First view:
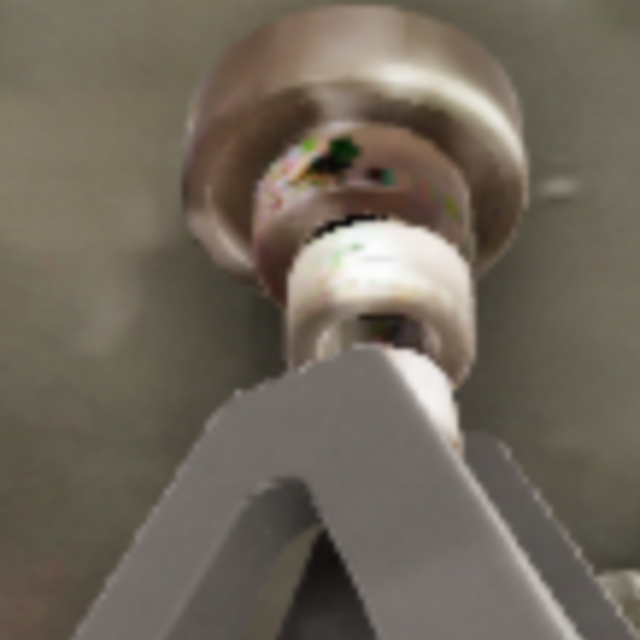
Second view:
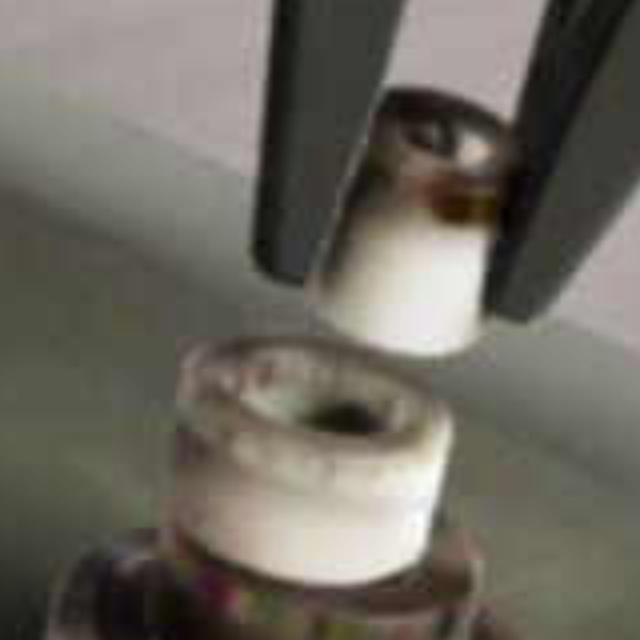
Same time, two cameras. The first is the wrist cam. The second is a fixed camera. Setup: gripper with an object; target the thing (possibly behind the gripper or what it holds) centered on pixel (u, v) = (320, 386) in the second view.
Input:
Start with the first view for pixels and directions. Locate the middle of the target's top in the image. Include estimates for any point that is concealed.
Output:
[379, 359]

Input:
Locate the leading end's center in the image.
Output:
[380, 394]

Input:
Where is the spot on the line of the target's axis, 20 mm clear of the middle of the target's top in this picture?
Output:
[381, 549]

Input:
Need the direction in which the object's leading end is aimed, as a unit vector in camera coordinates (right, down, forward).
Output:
[-0.08, -0.64, 0.76]

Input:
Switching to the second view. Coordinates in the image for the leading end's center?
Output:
[386, 307]

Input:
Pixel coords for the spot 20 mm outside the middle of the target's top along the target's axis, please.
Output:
[392, 73]

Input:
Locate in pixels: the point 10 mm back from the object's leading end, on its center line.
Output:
[436, 160]

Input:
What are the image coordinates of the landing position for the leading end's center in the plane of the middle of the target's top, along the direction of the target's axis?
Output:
[363, 406]

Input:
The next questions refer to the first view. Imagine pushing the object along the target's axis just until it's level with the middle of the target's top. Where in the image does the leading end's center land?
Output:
[379, 335]

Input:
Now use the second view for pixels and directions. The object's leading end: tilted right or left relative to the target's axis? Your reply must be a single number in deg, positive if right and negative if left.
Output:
-5

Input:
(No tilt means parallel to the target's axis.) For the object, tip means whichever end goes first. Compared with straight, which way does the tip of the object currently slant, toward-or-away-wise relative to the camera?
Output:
Away from the camera

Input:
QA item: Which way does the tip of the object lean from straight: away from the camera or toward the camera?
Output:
The tip leans 6° away from the camera.

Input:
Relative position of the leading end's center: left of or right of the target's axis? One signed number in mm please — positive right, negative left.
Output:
+2.6

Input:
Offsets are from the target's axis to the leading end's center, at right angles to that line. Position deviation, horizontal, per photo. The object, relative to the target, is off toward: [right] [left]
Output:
Right

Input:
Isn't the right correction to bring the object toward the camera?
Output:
No

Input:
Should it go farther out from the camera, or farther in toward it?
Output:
Farther out from the camera, 1.3 mm.
